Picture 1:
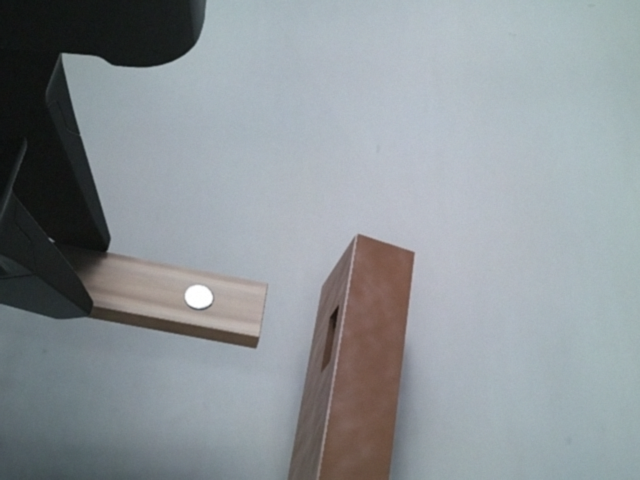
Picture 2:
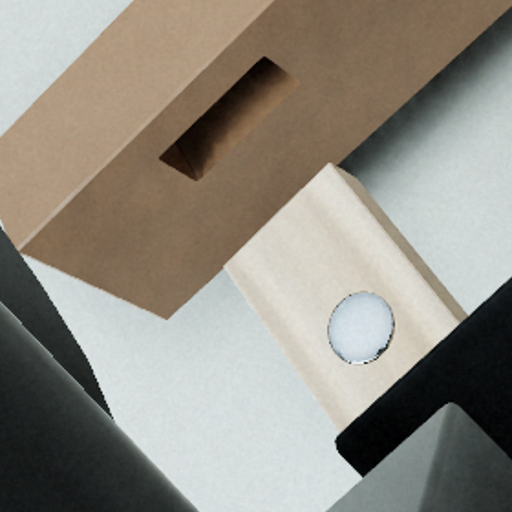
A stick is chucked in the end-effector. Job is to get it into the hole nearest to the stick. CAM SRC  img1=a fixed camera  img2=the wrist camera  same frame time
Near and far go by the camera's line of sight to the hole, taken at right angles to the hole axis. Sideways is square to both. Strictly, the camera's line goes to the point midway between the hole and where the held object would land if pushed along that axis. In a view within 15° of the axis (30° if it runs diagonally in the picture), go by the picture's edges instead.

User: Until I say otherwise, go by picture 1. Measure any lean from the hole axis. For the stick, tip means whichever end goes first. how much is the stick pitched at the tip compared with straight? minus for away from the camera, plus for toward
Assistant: +5°
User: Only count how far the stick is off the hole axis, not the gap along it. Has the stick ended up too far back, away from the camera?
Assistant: No
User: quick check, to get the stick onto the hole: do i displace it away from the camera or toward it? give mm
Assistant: away from the camera, 1.9 mm
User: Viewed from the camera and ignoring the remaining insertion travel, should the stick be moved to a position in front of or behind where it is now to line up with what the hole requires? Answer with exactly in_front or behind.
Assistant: behind
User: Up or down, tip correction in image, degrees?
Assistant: Down 7°
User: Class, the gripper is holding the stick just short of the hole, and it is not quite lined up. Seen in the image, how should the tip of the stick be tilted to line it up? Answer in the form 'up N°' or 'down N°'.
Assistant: down 7°
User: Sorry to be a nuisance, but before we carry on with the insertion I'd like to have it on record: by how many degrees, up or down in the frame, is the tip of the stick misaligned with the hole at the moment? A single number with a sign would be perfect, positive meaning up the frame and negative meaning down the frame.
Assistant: +7°
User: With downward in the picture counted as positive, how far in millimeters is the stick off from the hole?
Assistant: -0.6 mm
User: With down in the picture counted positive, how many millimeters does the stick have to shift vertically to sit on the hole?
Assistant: 0.6 mm
